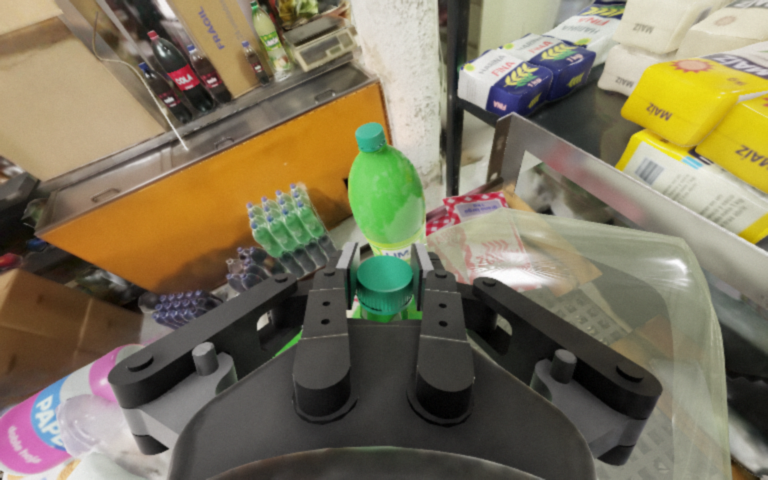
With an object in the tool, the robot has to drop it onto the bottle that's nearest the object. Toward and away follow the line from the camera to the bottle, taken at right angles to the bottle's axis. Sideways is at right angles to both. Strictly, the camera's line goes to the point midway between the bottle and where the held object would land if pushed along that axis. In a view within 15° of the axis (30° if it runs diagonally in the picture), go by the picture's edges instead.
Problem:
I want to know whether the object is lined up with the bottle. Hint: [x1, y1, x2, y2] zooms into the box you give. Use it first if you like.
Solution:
[340, 250, 440, 350]
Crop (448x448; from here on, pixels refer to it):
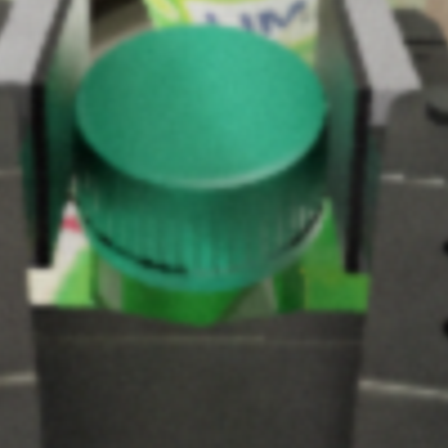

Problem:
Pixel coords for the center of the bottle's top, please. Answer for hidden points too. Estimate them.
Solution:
[173, 254]

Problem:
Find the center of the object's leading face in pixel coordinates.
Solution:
[200, 194]

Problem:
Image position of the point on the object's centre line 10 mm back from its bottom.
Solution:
[200, 135]

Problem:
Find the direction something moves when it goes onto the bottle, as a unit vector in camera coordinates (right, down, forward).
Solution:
[0.20, 0.58, 0.79]

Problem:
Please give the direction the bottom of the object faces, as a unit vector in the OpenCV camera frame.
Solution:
[0.00, 0.83, 0.56]

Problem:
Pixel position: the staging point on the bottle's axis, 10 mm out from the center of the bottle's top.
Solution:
[157, 225]

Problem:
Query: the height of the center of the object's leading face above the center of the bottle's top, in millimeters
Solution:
19

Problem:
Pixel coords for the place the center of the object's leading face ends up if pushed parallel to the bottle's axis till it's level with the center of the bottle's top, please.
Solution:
[226, 251]

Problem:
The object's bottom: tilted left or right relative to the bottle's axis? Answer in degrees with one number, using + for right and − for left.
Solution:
-18

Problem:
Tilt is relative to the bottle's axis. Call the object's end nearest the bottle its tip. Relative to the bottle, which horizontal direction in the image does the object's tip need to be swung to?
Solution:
Right

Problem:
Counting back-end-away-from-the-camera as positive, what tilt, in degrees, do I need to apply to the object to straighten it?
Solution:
-13 degrees

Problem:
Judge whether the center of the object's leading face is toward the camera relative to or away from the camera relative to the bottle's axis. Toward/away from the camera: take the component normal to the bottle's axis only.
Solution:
Toward

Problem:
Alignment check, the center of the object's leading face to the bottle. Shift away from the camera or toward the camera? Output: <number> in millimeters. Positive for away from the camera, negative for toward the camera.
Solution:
3
